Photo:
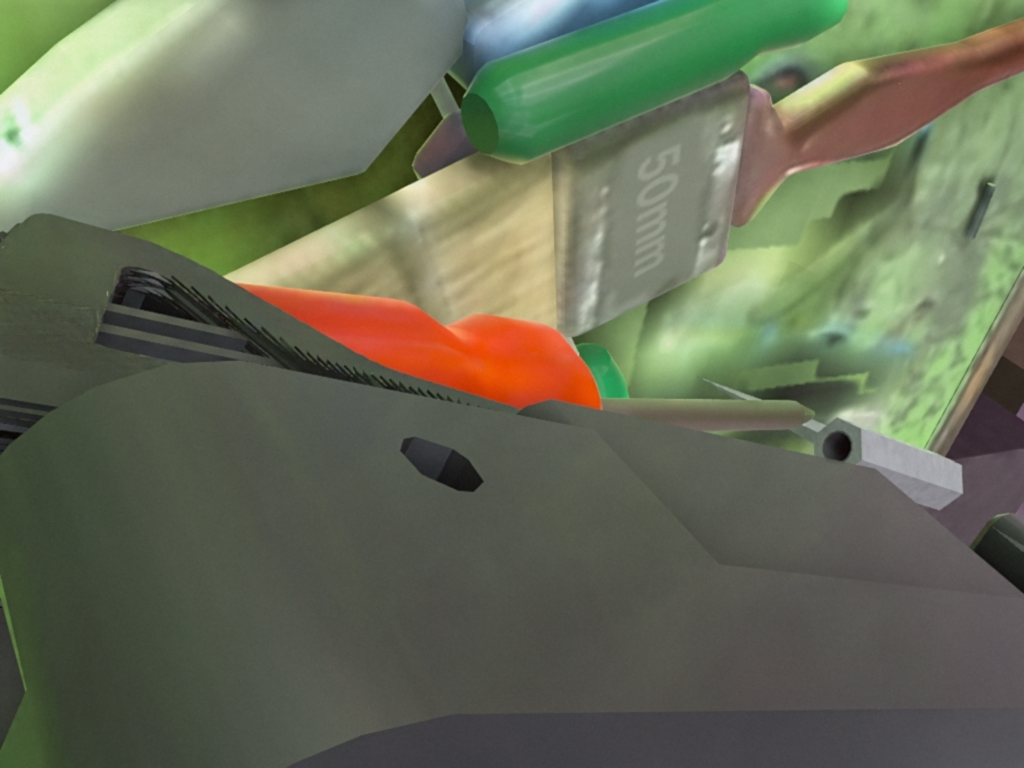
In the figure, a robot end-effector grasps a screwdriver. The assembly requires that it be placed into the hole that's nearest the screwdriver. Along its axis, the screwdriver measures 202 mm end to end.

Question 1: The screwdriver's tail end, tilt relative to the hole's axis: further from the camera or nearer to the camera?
Nearer

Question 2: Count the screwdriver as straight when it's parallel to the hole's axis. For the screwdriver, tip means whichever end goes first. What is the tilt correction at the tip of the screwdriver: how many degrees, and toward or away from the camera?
12° toward the camera

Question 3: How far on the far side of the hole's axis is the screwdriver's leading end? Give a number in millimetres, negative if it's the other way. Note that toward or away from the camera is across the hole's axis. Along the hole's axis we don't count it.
1.5

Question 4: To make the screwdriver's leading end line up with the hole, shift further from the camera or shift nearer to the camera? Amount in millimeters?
Nearer, 1.5 mm

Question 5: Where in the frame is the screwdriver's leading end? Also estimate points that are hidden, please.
(811, 414)

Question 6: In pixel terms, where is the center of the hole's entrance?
(837, 447)

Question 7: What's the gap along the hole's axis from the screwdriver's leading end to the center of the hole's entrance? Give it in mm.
11.0 mm

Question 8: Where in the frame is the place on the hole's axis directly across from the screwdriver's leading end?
(808, 437)

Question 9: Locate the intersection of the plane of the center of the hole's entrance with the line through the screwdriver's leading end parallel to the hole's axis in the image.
(839, 424)

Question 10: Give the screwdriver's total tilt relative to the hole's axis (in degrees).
15°
